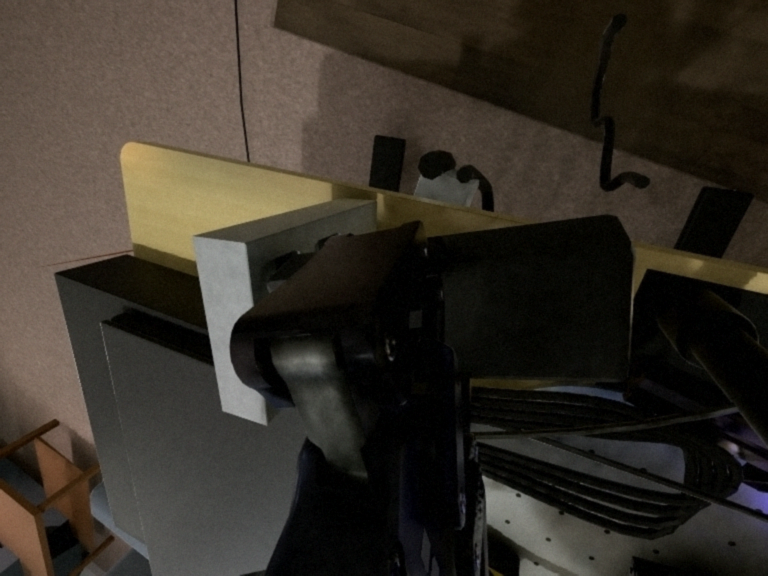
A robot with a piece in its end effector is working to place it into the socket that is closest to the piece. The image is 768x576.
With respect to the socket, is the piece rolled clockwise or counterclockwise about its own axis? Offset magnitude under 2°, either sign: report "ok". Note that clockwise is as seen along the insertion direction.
Counterclockwise
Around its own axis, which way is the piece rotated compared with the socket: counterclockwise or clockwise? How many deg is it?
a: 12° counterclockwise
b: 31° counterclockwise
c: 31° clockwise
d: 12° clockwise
a
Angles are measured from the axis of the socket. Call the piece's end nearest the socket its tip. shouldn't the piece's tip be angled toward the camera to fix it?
yes
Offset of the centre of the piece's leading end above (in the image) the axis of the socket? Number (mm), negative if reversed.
-0.6
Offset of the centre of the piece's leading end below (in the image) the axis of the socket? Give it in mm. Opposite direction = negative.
+0.6
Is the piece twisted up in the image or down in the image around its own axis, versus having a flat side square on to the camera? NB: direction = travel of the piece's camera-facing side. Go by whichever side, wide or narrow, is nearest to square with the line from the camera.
Down
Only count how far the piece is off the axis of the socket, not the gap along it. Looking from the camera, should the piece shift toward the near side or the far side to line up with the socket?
Far side
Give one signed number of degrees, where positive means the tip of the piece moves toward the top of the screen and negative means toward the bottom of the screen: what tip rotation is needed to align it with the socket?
12
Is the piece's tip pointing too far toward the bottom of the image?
Yes
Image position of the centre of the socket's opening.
(286, 311)
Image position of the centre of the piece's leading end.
(299, 314)
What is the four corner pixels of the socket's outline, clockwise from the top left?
(259, 265), (300, 247), (307, 346), (271, 376)
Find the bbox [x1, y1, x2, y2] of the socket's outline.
[259, 247, 307, 376]
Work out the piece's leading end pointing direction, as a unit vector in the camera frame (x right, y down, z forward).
[-0.92, 0.07, 0.40]
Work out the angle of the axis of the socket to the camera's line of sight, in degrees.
56°
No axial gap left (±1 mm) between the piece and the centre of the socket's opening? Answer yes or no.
No
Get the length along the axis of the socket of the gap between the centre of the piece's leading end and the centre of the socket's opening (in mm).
12.3 mm
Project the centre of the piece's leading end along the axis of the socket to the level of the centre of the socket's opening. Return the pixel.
(281, 311)
